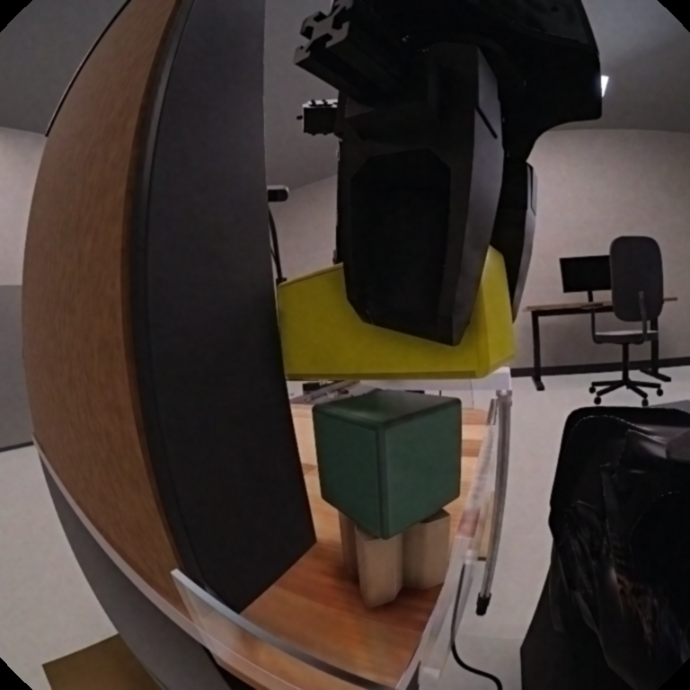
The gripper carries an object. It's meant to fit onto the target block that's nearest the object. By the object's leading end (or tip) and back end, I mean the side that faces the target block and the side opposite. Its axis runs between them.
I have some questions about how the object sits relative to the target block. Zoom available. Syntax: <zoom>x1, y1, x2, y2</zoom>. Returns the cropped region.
<zoom>240, 180, 570, 510</zoom>
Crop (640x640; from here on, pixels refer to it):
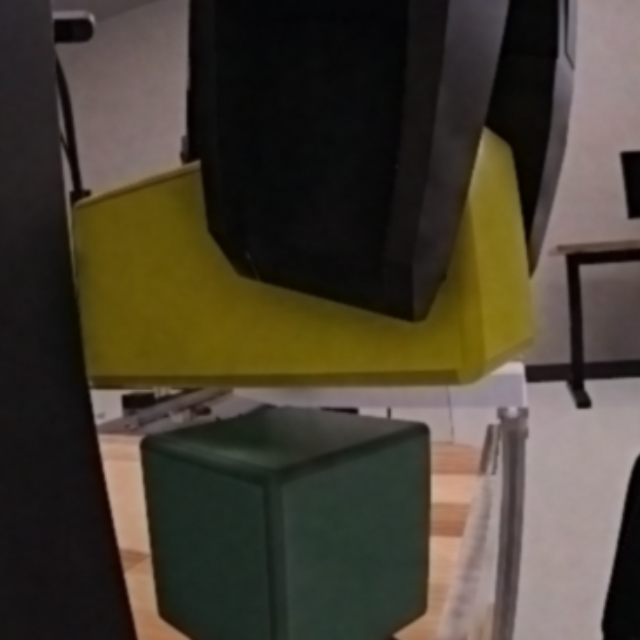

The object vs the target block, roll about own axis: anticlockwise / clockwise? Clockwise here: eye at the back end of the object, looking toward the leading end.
anticlockwise

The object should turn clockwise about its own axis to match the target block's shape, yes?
yes

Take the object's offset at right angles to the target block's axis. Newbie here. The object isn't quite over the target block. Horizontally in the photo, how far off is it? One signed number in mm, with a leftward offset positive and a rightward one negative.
-2.8 mm

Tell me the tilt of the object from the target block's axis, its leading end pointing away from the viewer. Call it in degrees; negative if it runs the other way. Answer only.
-1

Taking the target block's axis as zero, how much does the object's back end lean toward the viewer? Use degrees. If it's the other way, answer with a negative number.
-1

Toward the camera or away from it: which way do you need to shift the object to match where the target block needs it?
Toward

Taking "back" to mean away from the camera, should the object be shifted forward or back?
forward

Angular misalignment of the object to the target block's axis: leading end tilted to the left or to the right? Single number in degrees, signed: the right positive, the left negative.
1

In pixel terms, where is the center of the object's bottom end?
[298, 373]

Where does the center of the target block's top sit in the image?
[281, 429]

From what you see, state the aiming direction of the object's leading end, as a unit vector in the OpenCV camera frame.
[0.10, 0.99, 0.01]

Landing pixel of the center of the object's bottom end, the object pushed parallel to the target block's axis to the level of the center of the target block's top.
[302, 423]

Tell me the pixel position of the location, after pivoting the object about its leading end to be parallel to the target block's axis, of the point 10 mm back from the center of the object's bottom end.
[293, 301]

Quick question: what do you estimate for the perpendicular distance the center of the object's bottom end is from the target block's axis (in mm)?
4.2 mm
